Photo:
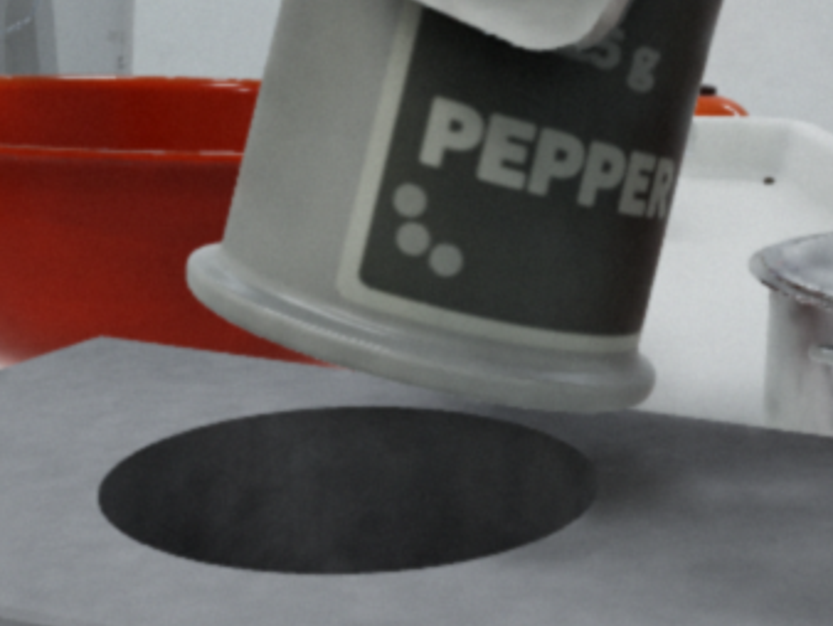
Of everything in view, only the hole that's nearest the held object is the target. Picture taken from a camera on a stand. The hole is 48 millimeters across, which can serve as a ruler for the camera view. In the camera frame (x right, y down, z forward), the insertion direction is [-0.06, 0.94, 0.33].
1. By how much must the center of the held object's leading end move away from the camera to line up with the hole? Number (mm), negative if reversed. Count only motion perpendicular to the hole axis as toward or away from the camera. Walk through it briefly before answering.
Bottom at [426, 337], hole at [358, 476]
Gap along the axis ≈ 13.6 mm
Pushed straight in, it lands at [428, 465]
Its miss has a component of 10.4 px further from the camera
Scale that way ≈ 3.32 px/mm
Offset = 10.4 / 3.32 = 3.1 mm
Answer: -3.1

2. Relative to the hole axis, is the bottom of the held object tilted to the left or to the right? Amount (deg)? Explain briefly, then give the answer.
Bottom at [426, 337]
20 mm back along its center line: [474, 140]
If it were straight, that would be at [424, 133]
The difference has a component of 50.1 px to the right
At about 10.59 px/mm, that's 50.1 / 10.59 = 4.7 mm
Its tail end leans asin(4.7 / 20) = 14° that way, so its bottom points to the left
Answer: 14° left

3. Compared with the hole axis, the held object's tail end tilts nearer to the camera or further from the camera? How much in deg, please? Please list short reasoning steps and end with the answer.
If it were straight, the held object would be seen about 76° from end-on
It's seen about 78° from end-on
Its tail end leans 78 - 76 = 2° further from the camera, so its bottom points nearer to the camera
Answer: 2° further

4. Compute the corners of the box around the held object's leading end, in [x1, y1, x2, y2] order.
[184, 268, 649, 416]

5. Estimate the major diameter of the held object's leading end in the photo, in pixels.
480

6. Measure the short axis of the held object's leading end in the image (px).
95

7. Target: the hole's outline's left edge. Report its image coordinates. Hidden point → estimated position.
[101, 481]

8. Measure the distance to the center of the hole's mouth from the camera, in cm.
14.3 cm

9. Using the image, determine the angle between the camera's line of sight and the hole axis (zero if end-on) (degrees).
70

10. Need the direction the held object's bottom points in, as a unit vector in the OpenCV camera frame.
[-0.28, 0.93, 0.23]
